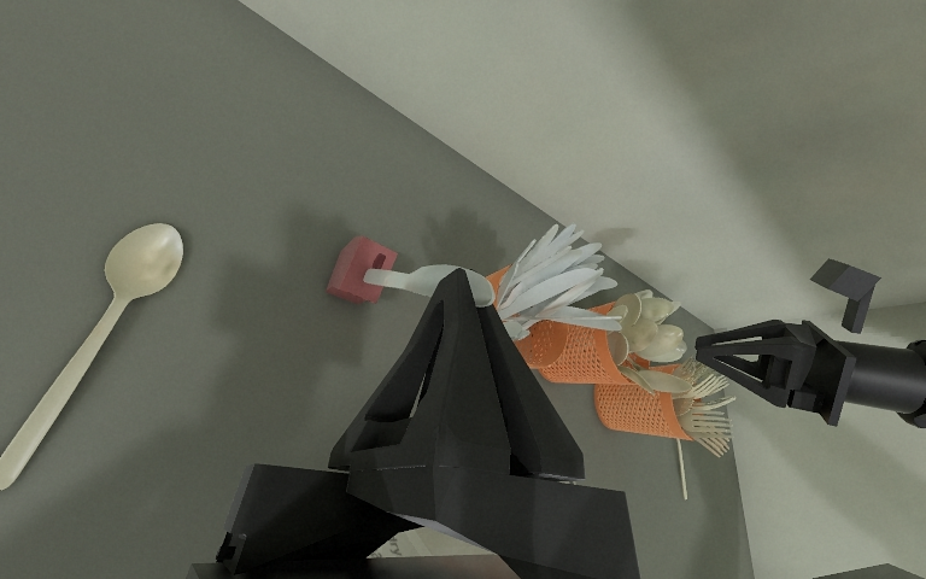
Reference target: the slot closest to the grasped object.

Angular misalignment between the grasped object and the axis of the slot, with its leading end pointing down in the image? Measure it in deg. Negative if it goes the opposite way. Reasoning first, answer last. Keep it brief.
Leading end at (366, 275)
50 mm back along its center line: (386, 278)
If it were straight, that would be at (386, 279)
The difference has a component of 1.2 px up in the image
At about 1.56 px/mm, that's 1.2 / 1.56 = 0.8 mm
Its rear end leans asin(0.8 / 50) = 1° that way, so its leading end points down in the image
Answer: 1
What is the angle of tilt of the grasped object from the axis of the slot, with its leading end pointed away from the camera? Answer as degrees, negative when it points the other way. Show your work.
If it were straight, the grasped object would be seen about 15° from end-on
It's seen about 15° from end-on
Its rear end leans 15 - 15 = 0°
Answer: 0
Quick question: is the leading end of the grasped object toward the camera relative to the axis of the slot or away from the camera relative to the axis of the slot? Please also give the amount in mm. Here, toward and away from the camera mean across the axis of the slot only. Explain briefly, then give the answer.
Leading end at (366, 275), slot at (378, 263)
Gap along the axis ≈ 2.5 mm
Pushed straight in, it lands at (365, 275)
Its miss has a component of 10.9 px toward the camera
Scale that way ≈ 1.28 px/mm
Offset = 10.9 / 1.28 = 8.5 mm
Answer: toward, 8.5 mm
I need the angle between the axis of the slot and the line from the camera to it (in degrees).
16°
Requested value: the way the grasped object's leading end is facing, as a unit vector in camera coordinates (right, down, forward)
[-0.51, -0.08, 0.86]
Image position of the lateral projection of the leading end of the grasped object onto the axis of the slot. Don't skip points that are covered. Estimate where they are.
(379, 263)
